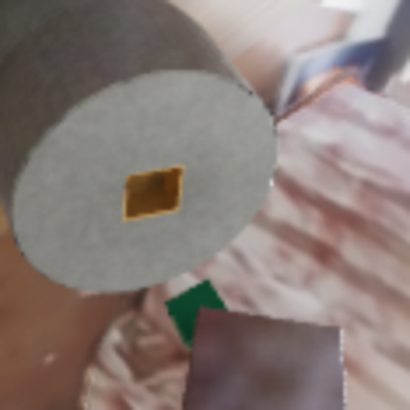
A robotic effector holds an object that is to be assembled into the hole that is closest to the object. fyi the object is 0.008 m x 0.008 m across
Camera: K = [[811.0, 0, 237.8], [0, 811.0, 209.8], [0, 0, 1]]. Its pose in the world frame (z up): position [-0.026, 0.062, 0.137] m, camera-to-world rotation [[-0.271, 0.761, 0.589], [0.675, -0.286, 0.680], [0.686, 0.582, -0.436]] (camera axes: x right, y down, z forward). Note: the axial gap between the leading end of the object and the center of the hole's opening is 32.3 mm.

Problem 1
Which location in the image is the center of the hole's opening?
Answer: [153, 193]
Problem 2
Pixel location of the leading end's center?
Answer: [191, 304]
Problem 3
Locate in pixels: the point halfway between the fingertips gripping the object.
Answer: [257, 380]
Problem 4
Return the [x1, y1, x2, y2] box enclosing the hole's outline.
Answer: [125, 167, 181, 219]
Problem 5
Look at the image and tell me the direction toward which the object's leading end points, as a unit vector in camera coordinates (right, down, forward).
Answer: [-0.47, -0.61, 0.64]
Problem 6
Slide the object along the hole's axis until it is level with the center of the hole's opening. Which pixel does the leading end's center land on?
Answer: [126, 180]
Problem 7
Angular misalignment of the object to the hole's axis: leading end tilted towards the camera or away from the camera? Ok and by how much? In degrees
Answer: Hard to tell from this view: somewhere between 18 degrees towards and 10 degrees away. I'd look again from closer, or from another side.
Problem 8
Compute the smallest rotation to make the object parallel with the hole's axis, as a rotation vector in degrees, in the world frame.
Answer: [3, 2, 1]
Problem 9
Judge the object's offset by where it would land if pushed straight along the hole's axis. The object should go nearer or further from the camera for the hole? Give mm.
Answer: Further, 6 mm.
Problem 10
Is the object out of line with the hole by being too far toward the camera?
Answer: Yes
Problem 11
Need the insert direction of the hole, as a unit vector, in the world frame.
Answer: [0.00, 0.34, -0.94]
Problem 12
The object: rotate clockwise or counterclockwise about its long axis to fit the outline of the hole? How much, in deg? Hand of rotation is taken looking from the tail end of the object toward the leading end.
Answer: Hard to tell from this view: probably between 23 degrees clockwise and 6 degrees counterclockwise. A closer look or another angle would help.
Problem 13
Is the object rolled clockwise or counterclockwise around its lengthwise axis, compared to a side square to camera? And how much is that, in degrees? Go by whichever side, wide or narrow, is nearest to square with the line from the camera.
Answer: Unclear from this view: somewhere between 29 degrees clockwise and 0 degrees. I'd look again from closer, or from another side.
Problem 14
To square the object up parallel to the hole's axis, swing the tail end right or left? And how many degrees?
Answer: Can't tell exactly from this view: somewhere between 27 degrees left and 1 degree right. I'd look again from closer, or from another side.
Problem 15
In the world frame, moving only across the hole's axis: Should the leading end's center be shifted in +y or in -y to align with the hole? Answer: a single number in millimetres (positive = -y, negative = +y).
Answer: -6
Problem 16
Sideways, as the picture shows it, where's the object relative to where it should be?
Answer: Too far left
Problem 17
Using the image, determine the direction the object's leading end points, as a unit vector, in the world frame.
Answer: [0.04, 0.30, -0.95]
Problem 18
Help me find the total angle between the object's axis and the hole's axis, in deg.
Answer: 4
